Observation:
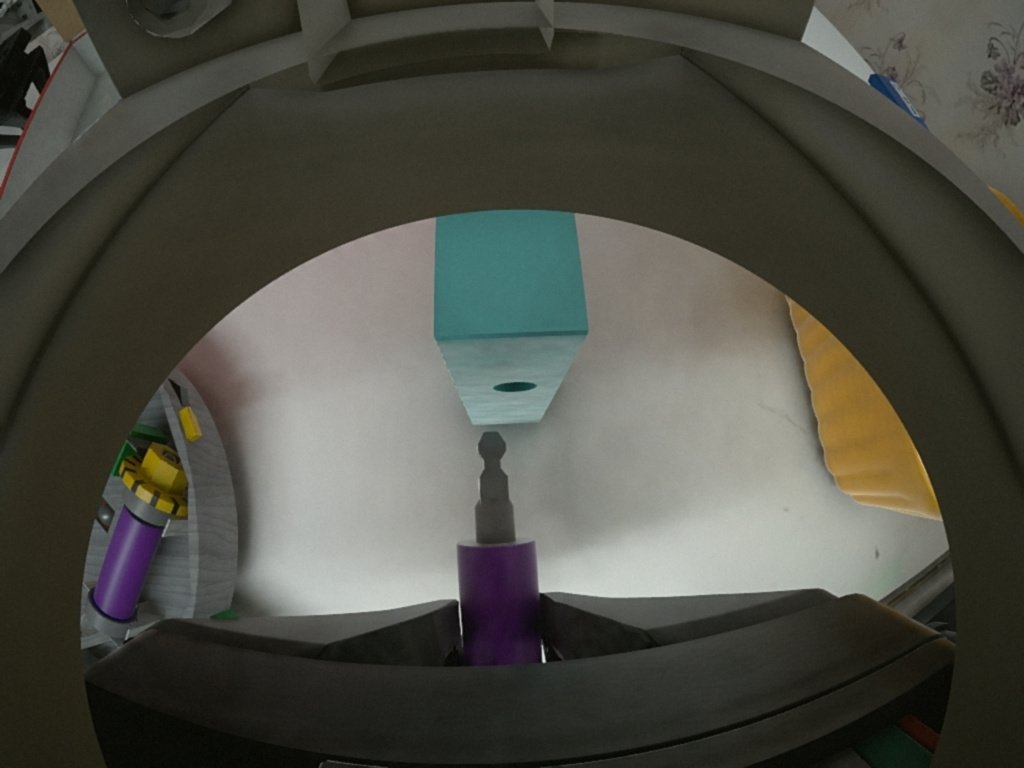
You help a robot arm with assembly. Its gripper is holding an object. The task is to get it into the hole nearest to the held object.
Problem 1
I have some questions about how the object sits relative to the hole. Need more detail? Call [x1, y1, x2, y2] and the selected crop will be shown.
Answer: [360, 350, 600, 590]
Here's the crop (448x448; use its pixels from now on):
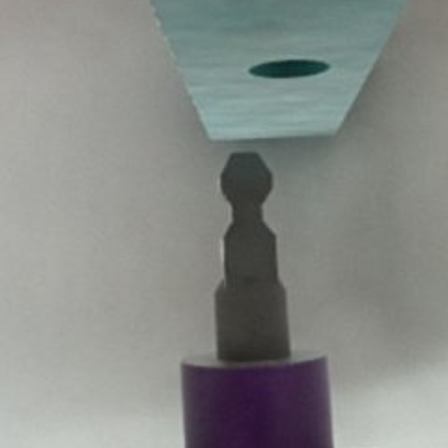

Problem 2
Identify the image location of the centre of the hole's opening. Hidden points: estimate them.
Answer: (289, 69)

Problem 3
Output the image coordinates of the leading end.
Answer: (243, 153)

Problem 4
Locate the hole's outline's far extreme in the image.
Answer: (288, 78)

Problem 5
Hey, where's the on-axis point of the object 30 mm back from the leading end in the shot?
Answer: (256, 397)

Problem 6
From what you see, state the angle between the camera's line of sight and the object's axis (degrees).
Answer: 83 degrees

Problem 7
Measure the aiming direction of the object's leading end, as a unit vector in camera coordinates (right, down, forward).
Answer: [-0.05, -0.97, 0.23]

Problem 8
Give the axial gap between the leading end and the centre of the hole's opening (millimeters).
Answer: 11 mm

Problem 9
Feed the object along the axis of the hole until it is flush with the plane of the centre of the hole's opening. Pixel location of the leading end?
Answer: (239, 65)

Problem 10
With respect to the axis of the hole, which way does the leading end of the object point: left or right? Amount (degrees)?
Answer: 0 degrees

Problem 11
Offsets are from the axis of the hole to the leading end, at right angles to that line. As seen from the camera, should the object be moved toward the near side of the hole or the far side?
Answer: far

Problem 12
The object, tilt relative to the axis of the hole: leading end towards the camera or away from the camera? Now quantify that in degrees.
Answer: 0 degrees

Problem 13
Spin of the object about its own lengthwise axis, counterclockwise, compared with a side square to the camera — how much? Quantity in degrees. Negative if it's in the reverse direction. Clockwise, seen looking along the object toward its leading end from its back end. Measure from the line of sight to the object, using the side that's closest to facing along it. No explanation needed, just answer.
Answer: -5
